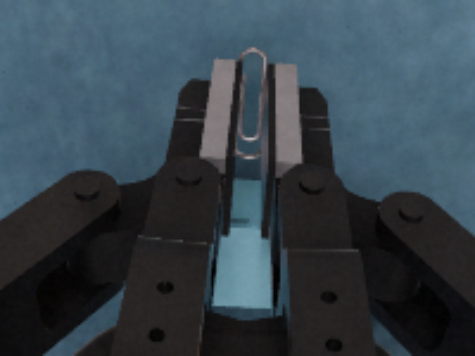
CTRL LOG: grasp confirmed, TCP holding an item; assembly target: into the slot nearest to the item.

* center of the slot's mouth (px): (244, 221)
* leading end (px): (247, 159)
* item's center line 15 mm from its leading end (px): (251, 101)
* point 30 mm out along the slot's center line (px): (251, 108)
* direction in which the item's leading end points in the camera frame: [-0.08, 0.98, 0.20]
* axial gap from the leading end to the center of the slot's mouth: 18.0 mm
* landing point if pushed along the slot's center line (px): (243, 227)
